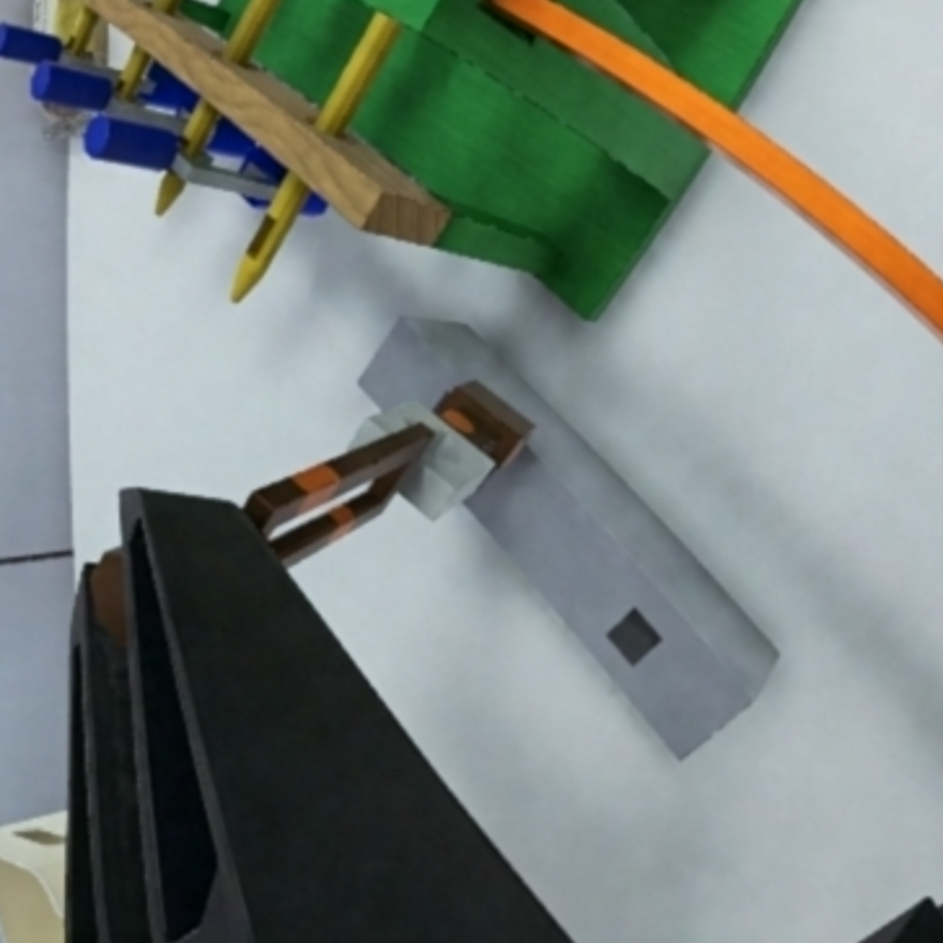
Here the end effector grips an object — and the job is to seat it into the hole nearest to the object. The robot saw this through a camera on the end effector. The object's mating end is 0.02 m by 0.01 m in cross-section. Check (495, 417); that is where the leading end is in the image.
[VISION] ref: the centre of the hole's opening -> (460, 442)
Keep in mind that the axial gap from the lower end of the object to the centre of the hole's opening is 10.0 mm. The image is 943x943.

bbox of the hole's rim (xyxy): [416, 389, 508, 495]
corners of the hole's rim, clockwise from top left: (447, 389), (508, 453), (474, 495), (416, 431)
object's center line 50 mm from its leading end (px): (419, 458)
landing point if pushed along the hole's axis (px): (513, 416)

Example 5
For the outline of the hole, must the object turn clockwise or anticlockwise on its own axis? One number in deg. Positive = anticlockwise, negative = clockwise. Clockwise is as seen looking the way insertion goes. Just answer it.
-4

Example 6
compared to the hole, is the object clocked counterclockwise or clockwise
counterclockwise

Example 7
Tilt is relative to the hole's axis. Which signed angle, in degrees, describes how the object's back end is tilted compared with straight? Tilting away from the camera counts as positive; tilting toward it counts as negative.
-10°

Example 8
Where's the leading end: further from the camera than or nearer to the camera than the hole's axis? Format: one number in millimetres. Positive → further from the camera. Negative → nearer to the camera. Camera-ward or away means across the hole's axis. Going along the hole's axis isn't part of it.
-17

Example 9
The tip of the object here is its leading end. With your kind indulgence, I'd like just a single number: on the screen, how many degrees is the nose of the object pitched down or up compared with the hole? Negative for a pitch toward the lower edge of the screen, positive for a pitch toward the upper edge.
+8°

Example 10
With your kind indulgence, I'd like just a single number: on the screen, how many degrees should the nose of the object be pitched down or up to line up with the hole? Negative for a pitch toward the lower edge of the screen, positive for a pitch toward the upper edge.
-8°
